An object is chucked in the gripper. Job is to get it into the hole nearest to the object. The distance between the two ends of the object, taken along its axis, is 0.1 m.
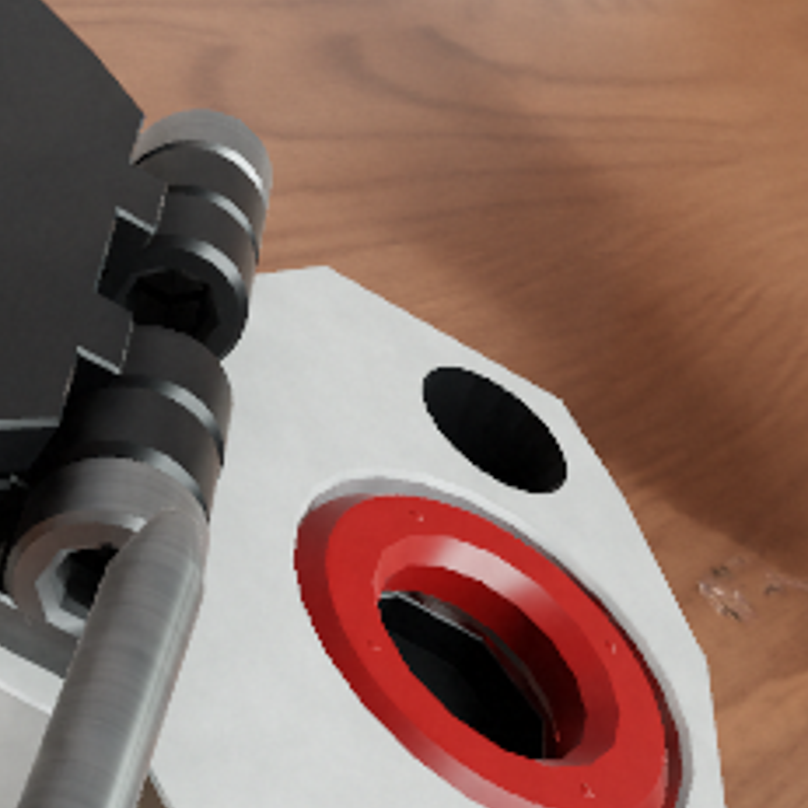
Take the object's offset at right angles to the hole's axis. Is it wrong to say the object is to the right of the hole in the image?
No
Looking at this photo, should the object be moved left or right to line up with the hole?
It should be moved left.
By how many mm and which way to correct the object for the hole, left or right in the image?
4 mm left
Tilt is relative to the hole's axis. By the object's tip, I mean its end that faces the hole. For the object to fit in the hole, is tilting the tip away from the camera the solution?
Yes
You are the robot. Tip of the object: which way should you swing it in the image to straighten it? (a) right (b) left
b
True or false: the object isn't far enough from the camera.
True
